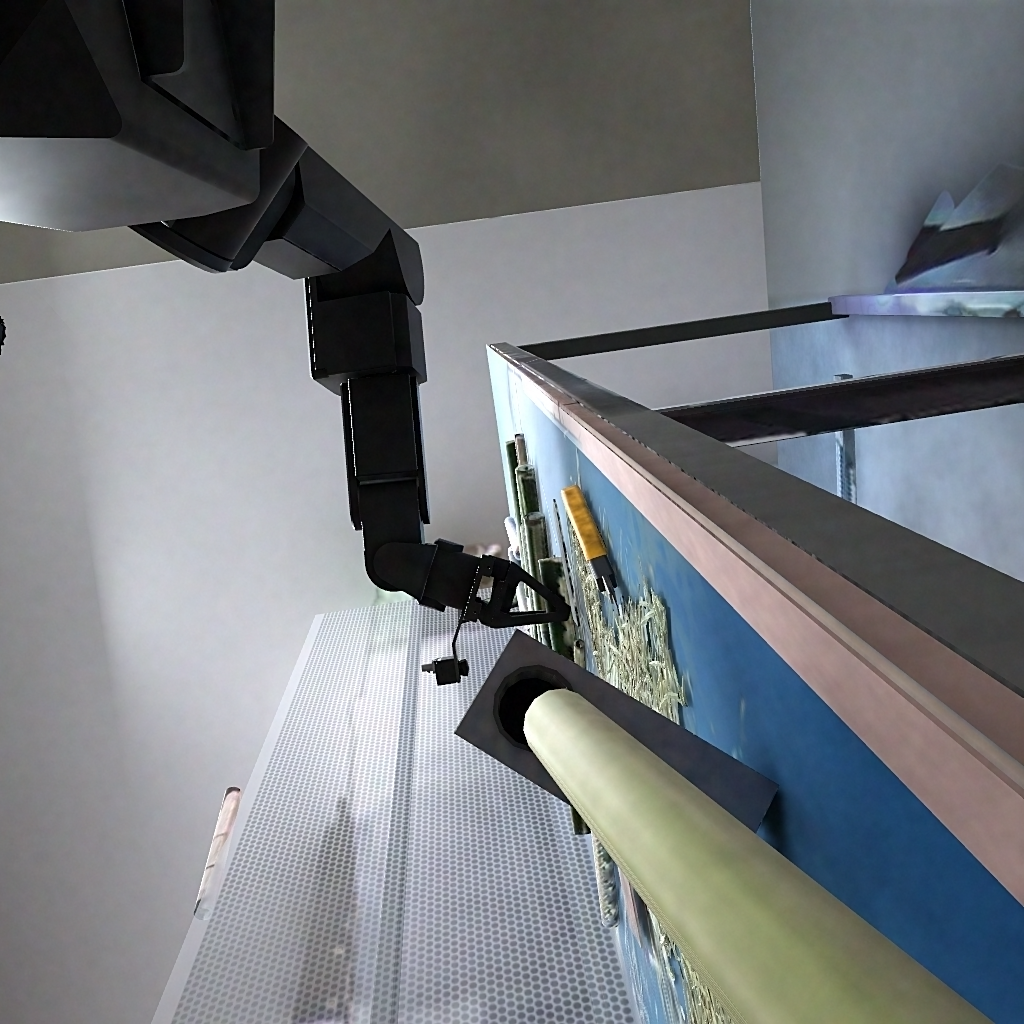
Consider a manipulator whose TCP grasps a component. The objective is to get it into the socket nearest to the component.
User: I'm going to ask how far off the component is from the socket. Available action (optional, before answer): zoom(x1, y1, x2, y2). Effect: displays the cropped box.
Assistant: zoom(440, 620, 650, 830)
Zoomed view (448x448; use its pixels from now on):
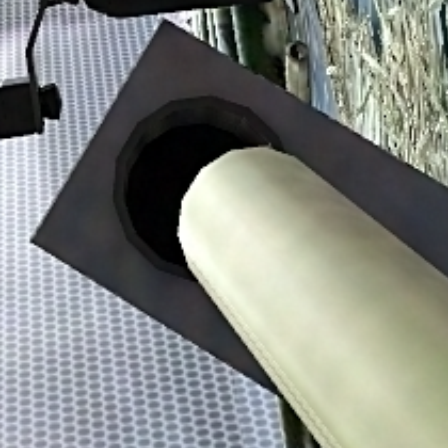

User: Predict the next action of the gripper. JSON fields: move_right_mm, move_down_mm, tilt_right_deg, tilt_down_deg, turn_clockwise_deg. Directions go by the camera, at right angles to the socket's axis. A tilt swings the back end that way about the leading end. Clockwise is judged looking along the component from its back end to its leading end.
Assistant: {"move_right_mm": -6.1, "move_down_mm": -6.1, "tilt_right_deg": -10, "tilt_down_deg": -14, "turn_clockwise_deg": 0}
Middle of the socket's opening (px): (203, 187)
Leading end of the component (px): (254, 223)
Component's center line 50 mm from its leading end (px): (355, 328)
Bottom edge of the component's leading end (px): (250, 302)
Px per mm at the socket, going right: 6.4
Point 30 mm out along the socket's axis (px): (209, 178)
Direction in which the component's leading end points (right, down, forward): [-0.17, 0.02, 0.99]

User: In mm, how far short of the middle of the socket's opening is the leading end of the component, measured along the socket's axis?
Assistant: Unclear when looking along the axis: roughly 20 to 50 mm. A side view would help.
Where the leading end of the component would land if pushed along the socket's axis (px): (243, 227)
